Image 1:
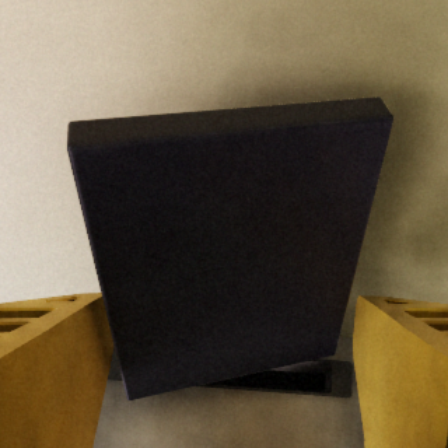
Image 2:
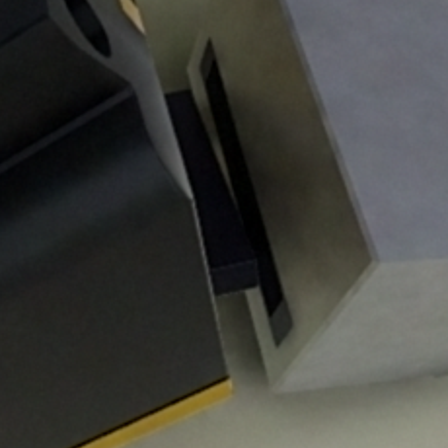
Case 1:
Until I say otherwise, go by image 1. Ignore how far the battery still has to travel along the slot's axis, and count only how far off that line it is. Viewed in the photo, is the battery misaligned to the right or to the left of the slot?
Right
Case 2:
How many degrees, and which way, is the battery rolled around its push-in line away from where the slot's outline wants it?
18° counterclockwise.
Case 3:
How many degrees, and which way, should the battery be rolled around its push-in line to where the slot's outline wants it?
18° clockwise.
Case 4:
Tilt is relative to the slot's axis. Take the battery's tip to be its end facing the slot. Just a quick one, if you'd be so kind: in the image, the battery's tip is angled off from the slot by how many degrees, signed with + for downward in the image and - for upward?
+16°
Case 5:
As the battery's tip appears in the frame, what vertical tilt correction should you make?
Tip tilted up
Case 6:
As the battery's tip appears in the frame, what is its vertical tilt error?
Tip tilted down
